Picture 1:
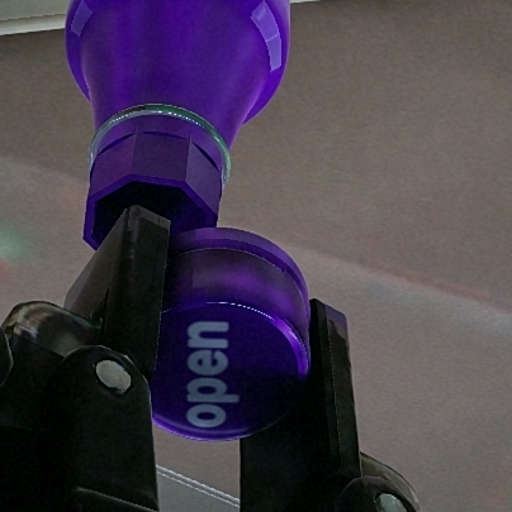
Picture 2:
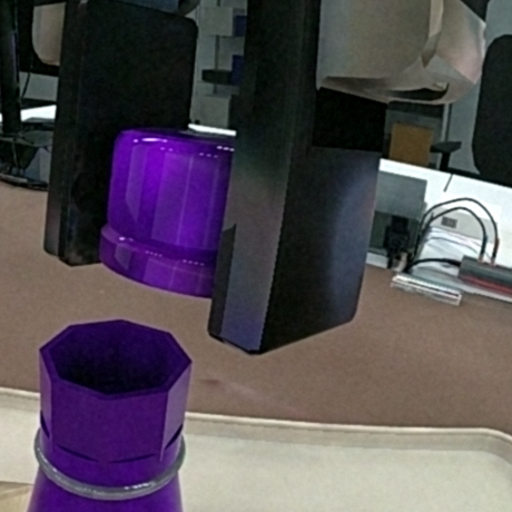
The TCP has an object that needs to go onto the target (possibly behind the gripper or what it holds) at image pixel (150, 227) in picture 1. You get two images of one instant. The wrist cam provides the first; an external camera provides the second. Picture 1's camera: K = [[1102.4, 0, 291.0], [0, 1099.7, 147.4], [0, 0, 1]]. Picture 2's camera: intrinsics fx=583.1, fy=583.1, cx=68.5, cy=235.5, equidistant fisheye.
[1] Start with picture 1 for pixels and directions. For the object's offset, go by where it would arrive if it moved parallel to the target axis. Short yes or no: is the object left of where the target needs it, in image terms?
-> No

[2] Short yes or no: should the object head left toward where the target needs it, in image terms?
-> Yes

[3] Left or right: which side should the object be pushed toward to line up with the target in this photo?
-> left

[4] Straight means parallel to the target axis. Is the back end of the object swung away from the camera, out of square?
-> No

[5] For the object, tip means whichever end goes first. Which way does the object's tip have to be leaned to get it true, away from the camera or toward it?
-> Toward

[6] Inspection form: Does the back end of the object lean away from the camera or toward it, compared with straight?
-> The back end leans 9° toward the camera.
